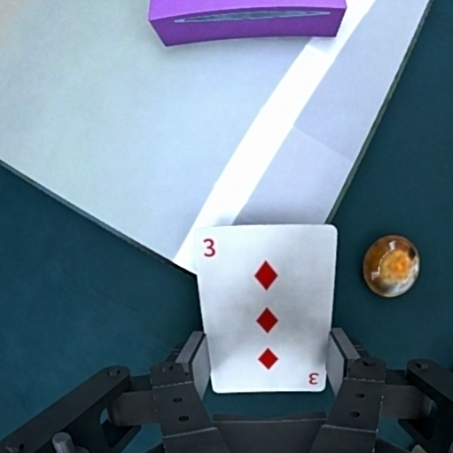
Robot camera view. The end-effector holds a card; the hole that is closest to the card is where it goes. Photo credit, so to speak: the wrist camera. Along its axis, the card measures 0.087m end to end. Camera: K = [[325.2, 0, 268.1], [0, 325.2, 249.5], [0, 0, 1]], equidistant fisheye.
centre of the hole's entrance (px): (251,15)
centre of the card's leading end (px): (264,225)
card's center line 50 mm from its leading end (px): (267,333)
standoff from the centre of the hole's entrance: 92 mm
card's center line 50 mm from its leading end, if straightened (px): (269,346)
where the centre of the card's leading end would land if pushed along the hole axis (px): (256,17)

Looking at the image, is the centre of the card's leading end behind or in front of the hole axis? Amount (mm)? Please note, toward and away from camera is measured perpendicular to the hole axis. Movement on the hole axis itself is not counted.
behind, 1 mm

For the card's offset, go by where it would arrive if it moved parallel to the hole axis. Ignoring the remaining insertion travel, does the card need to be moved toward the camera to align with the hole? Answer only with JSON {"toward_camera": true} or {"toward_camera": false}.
{"toward_camera": true}

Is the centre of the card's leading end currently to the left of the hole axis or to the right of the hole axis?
right

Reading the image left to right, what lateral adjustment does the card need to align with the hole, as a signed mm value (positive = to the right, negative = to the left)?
-2 mm

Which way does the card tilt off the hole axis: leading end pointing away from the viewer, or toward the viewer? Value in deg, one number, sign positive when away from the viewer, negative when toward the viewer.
-14

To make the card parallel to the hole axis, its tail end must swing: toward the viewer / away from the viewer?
toward

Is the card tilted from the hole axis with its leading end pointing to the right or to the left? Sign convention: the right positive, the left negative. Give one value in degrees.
1
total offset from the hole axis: 3 mm
